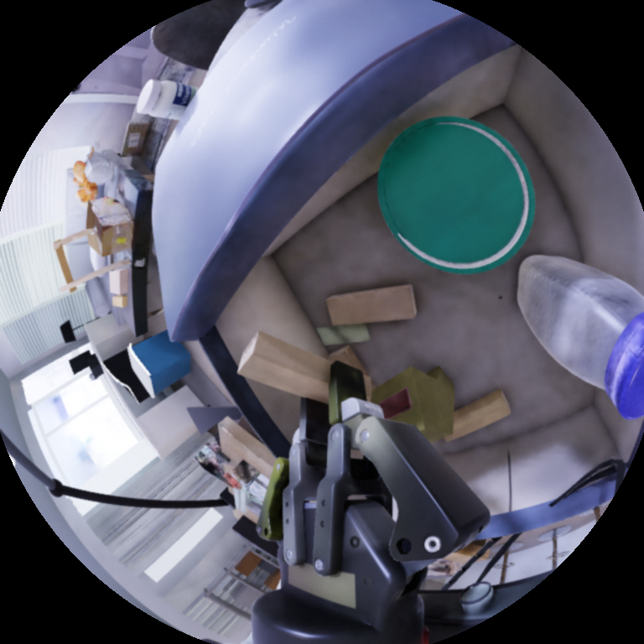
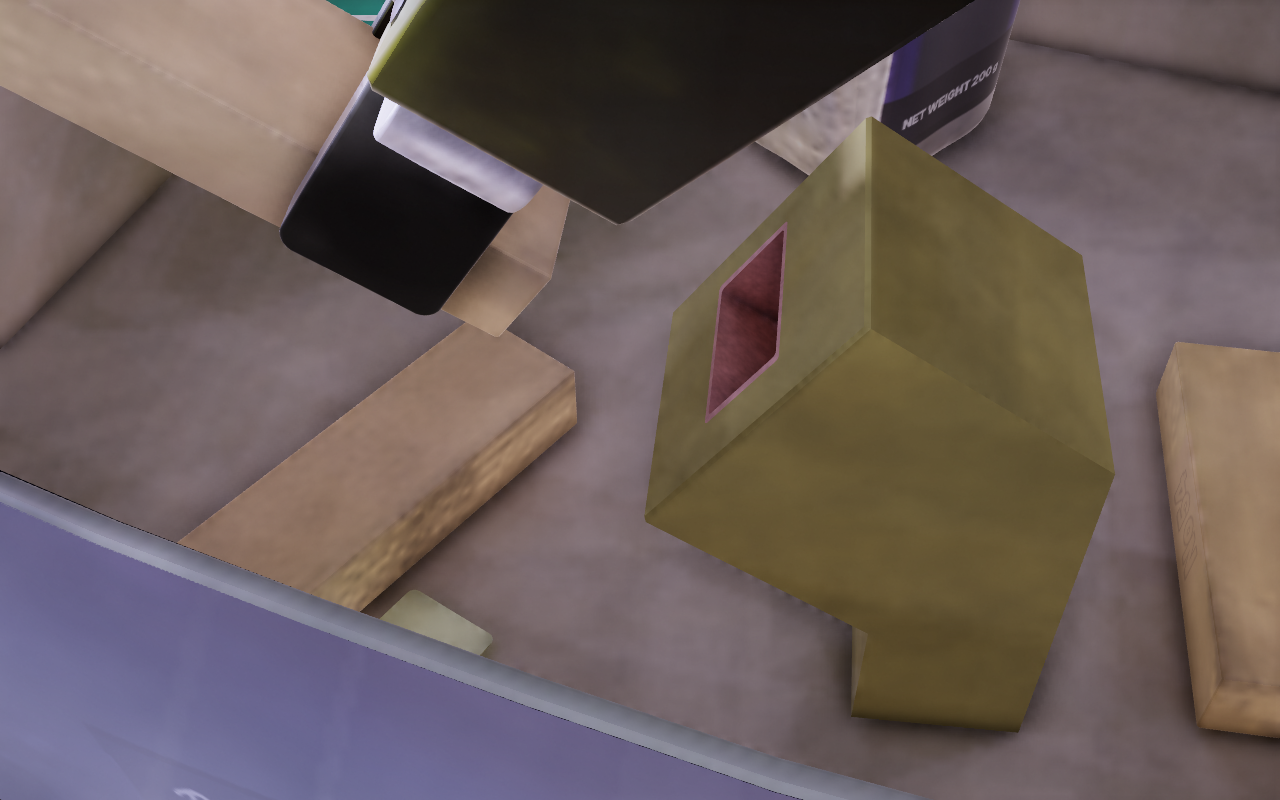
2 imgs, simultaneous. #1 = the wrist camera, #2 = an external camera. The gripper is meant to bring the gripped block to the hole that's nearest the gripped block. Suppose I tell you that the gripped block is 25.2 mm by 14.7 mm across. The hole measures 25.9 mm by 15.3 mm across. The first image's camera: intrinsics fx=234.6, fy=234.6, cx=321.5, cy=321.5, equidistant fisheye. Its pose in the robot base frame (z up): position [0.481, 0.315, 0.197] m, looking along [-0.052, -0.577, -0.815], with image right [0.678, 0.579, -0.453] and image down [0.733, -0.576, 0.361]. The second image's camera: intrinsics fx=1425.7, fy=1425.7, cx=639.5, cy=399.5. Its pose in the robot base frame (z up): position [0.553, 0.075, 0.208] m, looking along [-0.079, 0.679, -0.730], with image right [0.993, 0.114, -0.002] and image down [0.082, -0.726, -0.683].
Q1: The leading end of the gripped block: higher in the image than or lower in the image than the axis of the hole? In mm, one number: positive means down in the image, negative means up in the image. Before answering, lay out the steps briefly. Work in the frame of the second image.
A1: Leading end at (541, 241), hole at (746, 320)
Gap along the axis ≈ 31.7 mm
Pushed straight in, it lands at (734, 350)
Its miss has a component of 32.8 px down in the image
Scale that way ≈ 7.12 px/mm
Offset = 32.8 / 7.12 = 4.6 mm
Final answer: 4.6
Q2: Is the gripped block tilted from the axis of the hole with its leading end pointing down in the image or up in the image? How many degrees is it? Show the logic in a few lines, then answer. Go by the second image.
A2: Leading end at (541, 241)
50 mm back along its center line: (185, 49)
If it were straight, that would be at (189, 42)
The difference has a component of 7.8 px down in the image
At about 8.28 px/mm, that's 7.8 / 8.28 = 0.9 mm
Its back end leans asin(0.9 / 50) = 1° that way, so its leading end points up in the image
Final answer: up, 1 degree
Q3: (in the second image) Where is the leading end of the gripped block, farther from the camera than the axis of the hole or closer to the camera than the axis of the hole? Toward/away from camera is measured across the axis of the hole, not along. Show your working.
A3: The second image: leading end at (541, 241), hole at (746, 320)
The first image: leading end at (358, 394), hole at (394, 405)
Let g be the gap along the axis, d the offset away from the second image's camera, and s the offset downward in the second image
s ≈ 4.6 mm
In the second image it looks 28.8 mm out along the axis: 0.93 g + 0.37 d = 28.8
In the first image it looks 0.5 mm across the axis (down is positive): -0.97 d - 0.25 s = 0.5
Solving: g = 31.6 mm, d = -1.7 mm
Final answer: closer
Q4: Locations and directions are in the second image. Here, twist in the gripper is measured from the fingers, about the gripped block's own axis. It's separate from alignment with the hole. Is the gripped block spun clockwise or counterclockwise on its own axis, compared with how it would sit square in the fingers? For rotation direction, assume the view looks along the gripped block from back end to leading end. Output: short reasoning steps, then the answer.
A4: Across its leading end, its midline runs from (515, 272) to (569, 210)
Square in the fingers, that would run from (514, 275) to (569, 206)
So it's rolled about 6° clockwise
Final answer: clockwise
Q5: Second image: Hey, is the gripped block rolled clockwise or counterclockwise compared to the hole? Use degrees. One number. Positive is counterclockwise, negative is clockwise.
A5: -4
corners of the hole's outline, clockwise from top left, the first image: (380, 402), (406, 388), (410, 407), (382, 421)
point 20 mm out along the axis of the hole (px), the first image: (375, 399)
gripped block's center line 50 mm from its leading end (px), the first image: (289, 369)
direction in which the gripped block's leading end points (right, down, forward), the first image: [0.83, 0.41, 0.39]
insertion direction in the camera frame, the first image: [0.82, 0.41, 0.41]
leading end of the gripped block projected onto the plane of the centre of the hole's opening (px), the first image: (389, 404)
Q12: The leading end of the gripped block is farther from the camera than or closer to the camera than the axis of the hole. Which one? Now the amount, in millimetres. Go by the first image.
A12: farther, 4.9 mm
